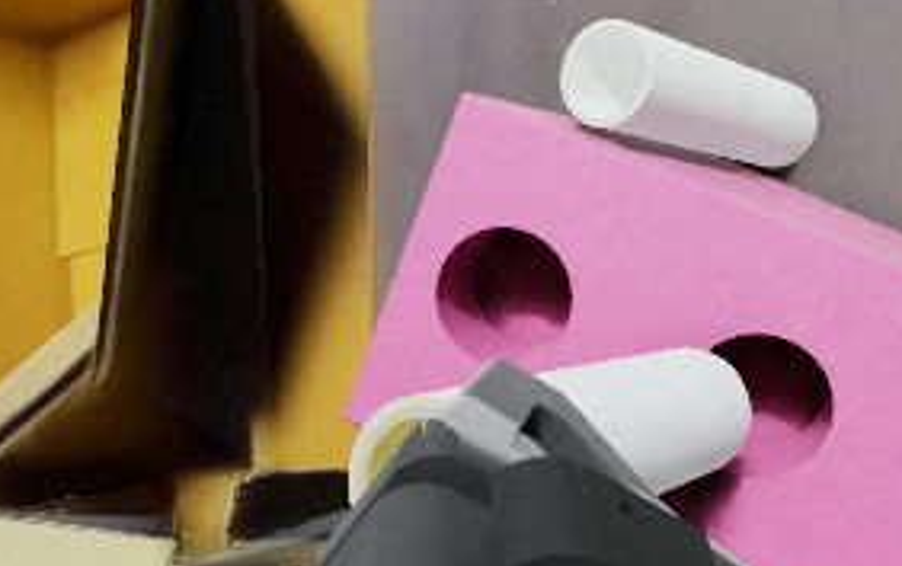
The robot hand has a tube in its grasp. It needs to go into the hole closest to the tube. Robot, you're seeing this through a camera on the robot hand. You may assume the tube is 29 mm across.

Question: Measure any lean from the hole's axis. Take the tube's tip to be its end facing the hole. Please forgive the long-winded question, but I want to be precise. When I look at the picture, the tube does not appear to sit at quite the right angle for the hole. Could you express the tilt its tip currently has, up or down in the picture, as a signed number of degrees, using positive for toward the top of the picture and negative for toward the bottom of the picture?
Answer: -3°

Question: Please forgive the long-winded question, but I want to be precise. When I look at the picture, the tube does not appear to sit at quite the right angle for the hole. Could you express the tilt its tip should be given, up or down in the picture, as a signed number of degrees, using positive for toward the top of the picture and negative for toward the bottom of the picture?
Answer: +3°

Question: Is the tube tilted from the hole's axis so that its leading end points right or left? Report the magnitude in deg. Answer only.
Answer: 16° right

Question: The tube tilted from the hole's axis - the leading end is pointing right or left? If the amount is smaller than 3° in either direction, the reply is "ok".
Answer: right

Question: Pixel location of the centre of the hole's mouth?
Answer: (756, 405)

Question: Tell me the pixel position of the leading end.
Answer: (688, 411)

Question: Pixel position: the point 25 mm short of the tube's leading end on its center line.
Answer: (644, 424)

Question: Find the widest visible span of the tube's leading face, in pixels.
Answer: 128

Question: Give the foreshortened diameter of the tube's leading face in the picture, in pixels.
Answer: 119

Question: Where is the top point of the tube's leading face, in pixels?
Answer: (691, 348)

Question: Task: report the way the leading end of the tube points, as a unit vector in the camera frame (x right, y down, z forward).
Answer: [0.54, -0.08, 0.84]

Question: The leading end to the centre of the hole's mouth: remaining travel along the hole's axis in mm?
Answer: Can't tell exactly when looking along the axis: roughly 0 to 19 mm. A look from the side would help.

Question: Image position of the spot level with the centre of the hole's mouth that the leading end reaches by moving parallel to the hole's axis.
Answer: (692, 402)
